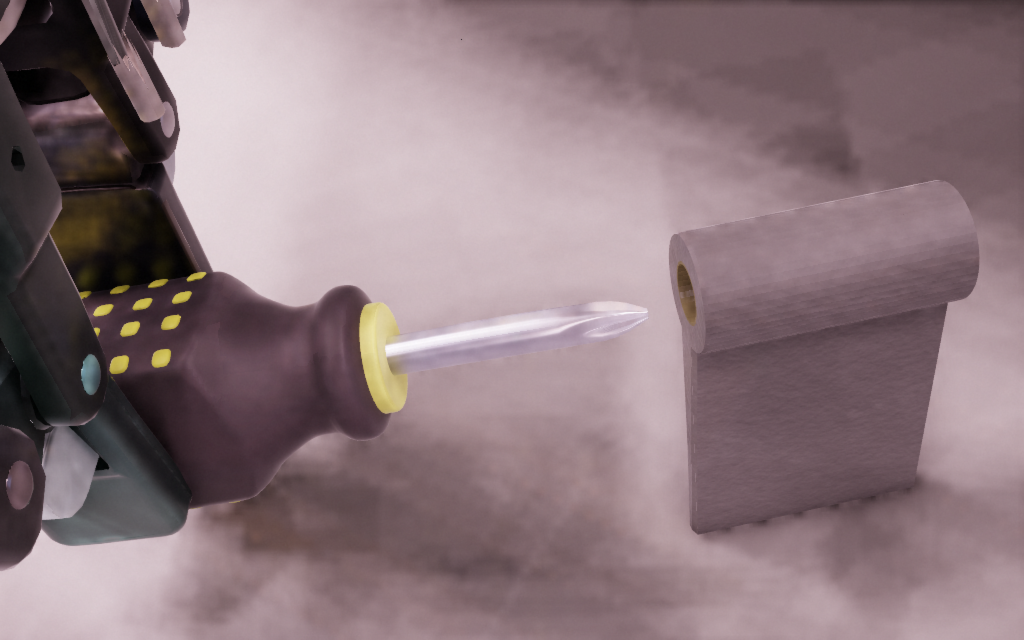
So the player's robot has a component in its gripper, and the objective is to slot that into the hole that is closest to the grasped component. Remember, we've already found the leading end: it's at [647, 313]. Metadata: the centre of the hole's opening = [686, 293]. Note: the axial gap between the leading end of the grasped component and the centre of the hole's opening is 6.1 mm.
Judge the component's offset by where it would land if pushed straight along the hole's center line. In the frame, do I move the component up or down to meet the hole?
up
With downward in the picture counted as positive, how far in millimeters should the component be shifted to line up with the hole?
-1.7 mm
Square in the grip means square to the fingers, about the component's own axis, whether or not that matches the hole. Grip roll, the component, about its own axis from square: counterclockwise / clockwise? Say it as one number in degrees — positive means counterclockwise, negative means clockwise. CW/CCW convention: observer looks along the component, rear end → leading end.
24
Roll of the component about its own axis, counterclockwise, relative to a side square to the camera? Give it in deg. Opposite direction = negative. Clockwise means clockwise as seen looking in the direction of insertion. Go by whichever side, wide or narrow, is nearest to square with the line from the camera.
-27
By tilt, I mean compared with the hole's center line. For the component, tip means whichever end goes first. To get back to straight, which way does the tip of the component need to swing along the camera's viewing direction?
Away from the camera
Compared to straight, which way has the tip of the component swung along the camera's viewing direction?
Toward the camera
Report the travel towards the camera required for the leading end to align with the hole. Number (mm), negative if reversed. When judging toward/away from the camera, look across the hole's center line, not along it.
0.5
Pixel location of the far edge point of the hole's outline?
[679, 295]
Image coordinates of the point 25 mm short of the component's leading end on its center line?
[481, 340]
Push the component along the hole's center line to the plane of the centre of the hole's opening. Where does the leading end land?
[688, 305]
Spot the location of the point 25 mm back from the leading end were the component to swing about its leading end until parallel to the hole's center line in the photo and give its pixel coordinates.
[479, 348]
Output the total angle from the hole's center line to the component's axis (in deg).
13
